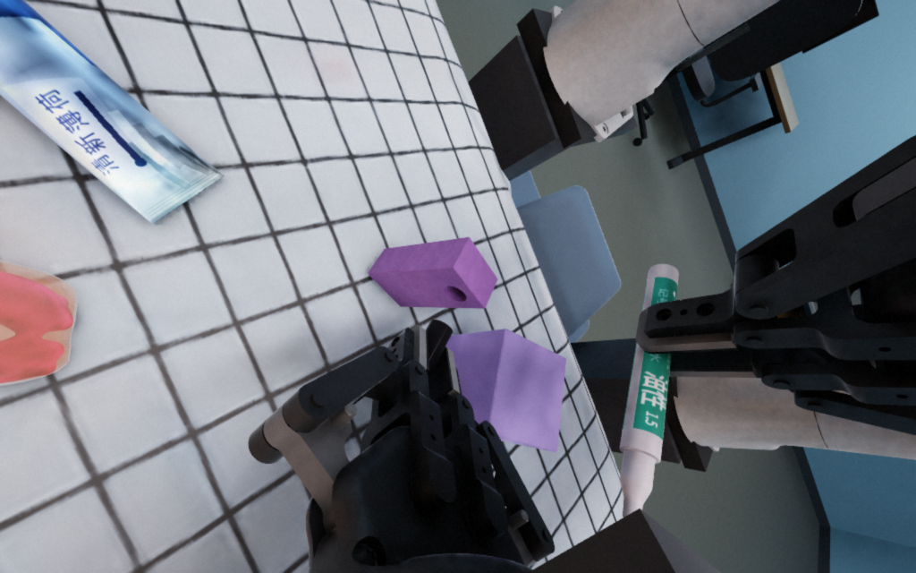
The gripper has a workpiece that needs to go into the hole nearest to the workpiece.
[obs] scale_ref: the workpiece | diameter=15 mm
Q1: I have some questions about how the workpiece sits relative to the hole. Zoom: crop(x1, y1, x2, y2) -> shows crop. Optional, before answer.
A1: crop(400, 250, 520, 370)
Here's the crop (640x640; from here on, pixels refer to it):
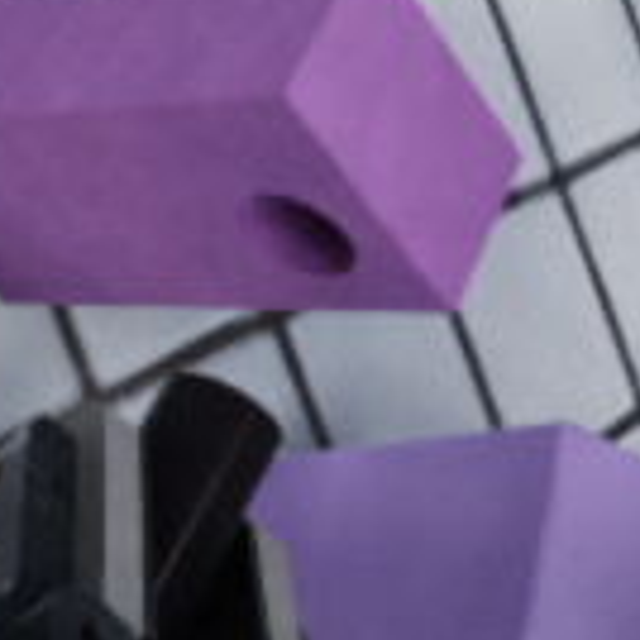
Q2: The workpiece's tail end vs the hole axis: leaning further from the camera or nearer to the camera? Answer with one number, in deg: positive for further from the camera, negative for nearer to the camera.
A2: 1
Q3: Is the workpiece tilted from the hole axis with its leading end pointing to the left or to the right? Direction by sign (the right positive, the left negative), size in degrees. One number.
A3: 1
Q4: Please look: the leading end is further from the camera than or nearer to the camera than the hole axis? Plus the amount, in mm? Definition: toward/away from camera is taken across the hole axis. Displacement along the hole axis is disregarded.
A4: 4 mm nearer
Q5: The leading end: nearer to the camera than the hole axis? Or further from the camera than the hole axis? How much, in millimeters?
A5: 4 mm nearer
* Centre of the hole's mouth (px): [294, 235]
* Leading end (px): [223, 409]
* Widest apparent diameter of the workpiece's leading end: 135 px
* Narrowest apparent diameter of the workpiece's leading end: 52 px
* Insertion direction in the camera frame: [0.39, -0.77, 0.50]
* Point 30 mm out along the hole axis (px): [188, 445]
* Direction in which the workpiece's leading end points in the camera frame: [0.41, -0.77, 0.49]
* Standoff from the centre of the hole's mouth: 26 mm
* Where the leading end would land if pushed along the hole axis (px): [315, 225]
